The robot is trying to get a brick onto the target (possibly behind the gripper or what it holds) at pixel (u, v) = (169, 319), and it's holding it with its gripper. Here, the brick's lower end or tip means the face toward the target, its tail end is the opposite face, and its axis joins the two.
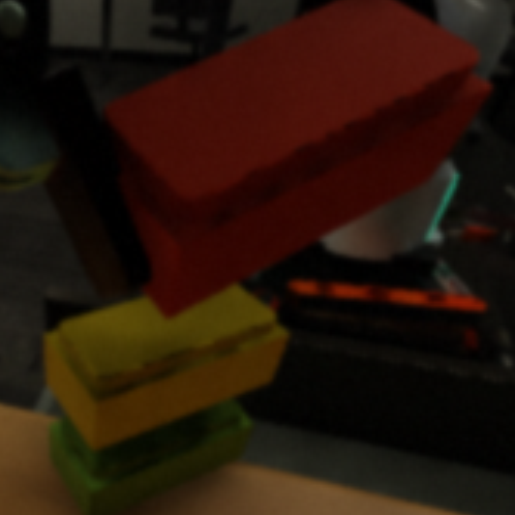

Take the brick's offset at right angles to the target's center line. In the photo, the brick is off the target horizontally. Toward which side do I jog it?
The left side
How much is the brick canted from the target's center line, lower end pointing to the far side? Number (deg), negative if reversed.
+19
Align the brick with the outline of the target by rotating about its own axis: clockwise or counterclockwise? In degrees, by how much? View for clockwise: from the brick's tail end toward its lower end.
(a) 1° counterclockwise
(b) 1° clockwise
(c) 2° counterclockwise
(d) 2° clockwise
d
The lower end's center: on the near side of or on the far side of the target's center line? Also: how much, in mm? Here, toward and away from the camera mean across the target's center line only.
8.6 mm to the near side
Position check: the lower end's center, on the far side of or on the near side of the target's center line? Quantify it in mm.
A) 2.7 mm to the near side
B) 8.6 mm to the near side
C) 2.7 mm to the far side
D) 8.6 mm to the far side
B
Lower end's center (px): [252, 198]
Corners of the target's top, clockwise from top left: [53, 322], [223, 272], [283, 317], [99, 380]
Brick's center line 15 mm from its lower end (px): [274, 131]
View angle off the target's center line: 55°
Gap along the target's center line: 38.9 mm
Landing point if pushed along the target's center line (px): [214, 346]
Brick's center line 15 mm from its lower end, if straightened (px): [273, 117]
